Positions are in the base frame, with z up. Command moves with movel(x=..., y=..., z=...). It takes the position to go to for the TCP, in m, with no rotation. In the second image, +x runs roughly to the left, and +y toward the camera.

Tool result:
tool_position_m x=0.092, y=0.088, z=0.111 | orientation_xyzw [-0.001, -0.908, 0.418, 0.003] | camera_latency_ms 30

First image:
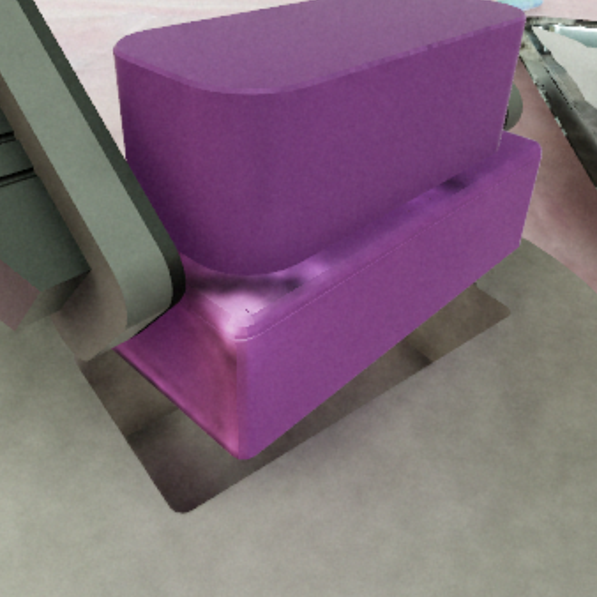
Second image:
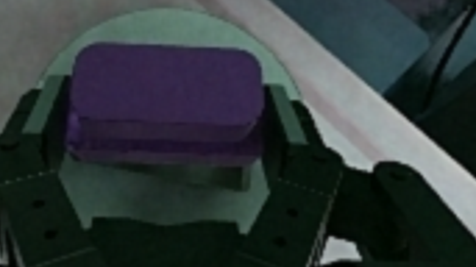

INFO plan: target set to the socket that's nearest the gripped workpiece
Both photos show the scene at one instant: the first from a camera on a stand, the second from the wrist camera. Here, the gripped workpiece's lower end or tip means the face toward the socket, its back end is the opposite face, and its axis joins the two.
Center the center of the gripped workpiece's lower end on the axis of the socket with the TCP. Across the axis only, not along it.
movel(x=0.090, y=0.090, z=0.111)
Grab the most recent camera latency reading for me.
30 ms
